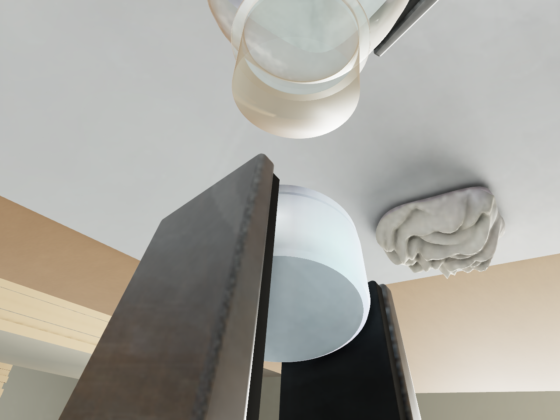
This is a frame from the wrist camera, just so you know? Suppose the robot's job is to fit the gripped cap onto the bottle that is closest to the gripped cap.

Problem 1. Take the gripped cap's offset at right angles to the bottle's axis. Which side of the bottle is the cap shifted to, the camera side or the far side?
The far side, 17 mm.
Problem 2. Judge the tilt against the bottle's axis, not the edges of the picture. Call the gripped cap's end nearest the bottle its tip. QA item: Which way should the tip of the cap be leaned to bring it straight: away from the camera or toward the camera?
The tip should be leaned 20.2° toward the camera.
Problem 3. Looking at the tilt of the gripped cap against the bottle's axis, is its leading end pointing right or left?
left
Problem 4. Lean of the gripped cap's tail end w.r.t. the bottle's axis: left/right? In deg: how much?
2.8° right
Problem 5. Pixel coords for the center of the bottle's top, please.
(295, 94)
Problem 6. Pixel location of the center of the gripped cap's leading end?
(281, 247)
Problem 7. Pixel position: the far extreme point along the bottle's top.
(290, 138)
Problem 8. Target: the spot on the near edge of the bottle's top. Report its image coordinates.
(300, 37)
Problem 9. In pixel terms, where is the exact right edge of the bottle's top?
(359, 100)
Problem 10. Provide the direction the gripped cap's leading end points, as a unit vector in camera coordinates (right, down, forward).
[0.02, -0.61, 0.79]
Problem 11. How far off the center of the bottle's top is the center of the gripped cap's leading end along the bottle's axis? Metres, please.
0.035 m
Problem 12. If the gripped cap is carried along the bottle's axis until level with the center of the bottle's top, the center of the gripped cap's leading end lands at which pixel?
(292, 139)
